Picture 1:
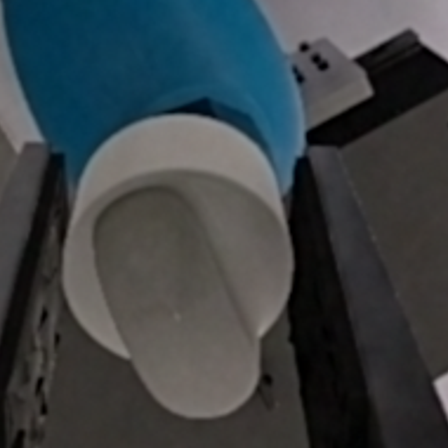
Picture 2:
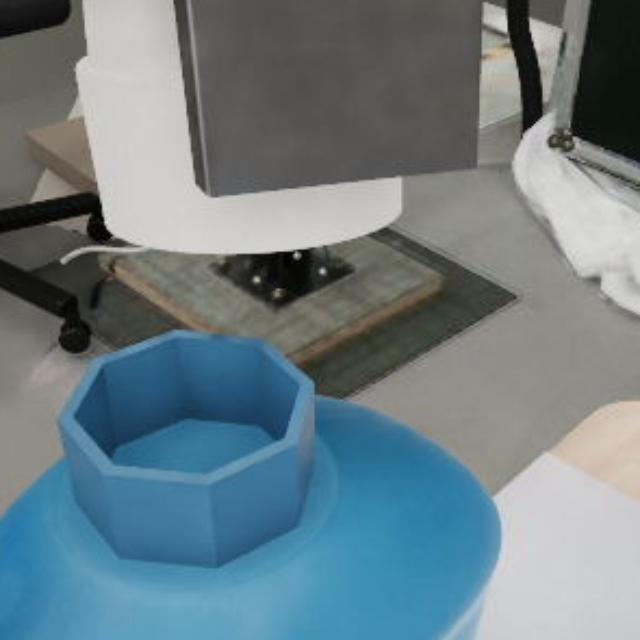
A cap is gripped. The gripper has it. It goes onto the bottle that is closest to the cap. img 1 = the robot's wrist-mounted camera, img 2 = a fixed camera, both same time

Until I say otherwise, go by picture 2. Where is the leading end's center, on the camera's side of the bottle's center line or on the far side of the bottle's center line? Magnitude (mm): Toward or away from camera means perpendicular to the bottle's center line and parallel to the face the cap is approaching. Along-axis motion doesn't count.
12.5 mm to the far side

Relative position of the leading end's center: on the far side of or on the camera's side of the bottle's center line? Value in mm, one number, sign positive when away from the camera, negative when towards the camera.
12.5

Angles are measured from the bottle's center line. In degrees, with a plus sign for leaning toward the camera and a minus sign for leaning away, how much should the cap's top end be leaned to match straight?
+13.3°

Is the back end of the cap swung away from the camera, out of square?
Yes

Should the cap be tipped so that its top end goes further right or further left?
right

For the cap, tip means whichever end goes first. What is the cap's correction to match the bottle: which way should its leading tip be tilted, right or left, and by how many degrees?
Left, 2.2 degrees
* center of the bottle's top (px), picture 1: [213, 197]
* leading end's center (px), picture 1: [178, 205]
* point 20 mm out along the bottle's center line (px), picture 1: [246, 271]
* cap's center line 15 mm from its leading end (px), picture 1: [178, 269]
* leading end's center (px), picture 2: [257, 209]
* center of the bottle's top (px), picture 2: [191, 399]
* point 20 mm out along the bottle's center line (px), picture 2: [174, 235]
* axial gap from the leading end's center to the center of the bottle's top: 15.8 mm
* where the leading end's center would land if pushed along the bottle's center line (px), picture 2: [262, 328]
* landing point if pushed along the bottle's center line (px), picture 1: [157, 150]
